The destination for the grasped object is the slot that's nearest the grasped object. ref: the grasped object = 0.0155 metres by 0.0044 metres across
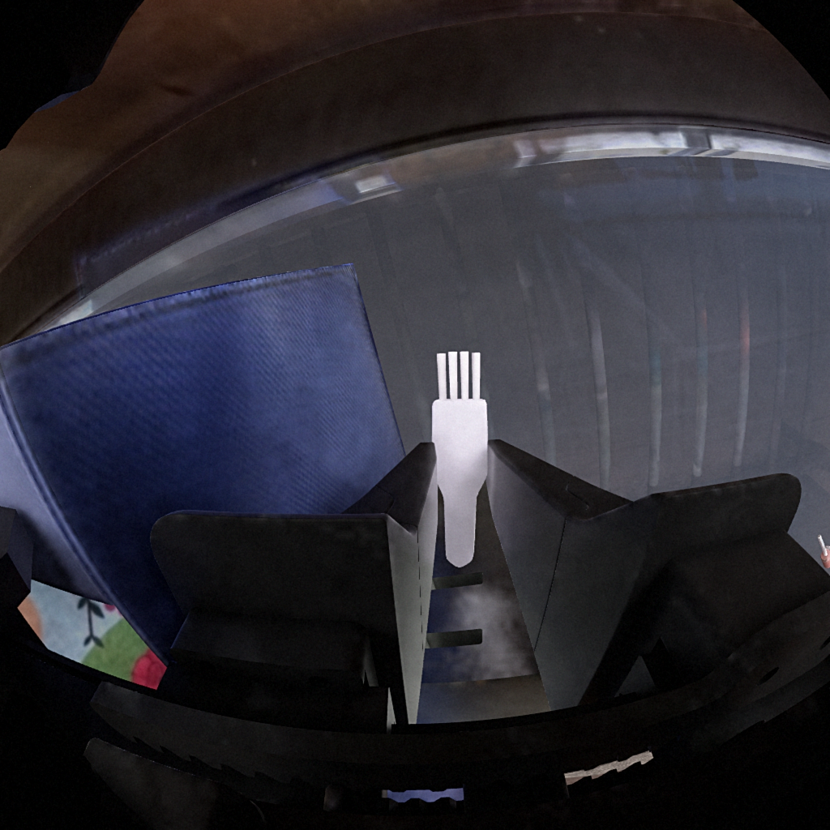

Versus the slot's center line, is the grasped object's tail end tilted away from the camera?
Yes
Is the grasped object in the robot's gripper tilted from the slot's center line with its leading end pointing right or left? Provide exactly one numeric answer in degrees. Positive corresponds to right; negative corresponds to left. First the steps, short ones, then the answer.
Leading end at (459, 564)
50 mm back along its center line: (459, 397)
If it were straight, that would be at (417, 413)
The difference has a component of 47.0 px right
At about 3.9 px/mm, that's 47.0 / 3.9 = 12.1 mm
Its tail end leans asin(12.1 / 50) = 14° that way, so its leading end points left
=> -14
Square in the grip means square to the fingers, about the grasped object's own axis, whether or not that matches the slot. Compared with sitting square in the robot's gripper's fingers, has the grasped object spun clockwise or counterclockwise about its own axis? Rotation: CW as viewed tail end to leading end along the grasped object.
Clockwise
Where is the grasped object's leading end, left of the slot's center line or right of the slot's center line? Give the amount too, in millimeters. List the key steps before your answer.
Leading end at (459, 564), slot at (456, 581)
Gap along the axis ≈ 6.7 mm
Pushed straight in, it lands at (464, 579)
Its miss has a component of 7.7 px right
Scale that way ≈ 3.23 px/mm
Offset = 7.7 / 3.23 = 2.4 mm
=> Right, 2.4 mm
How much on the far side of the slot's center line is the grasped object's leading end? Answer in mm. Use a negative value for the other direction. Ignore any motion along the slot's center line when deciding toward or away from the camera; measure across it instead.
-0.4
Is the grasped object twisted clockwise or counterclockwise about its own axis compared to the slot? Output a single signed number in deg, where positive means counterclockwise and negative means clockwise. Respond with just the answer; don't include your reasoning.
-2
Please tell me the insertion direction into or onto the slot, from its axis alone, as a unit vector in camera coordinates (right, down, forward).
[0.26, 0.91, 0.33]
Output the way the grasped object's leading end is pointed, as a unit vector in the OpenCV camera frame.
[0.03, 0.99, 0.14]
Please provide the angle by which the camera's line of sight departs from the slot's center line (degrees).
46°
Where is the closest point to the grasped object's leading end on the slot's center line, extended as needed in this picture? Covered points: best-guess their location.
(452, 566)
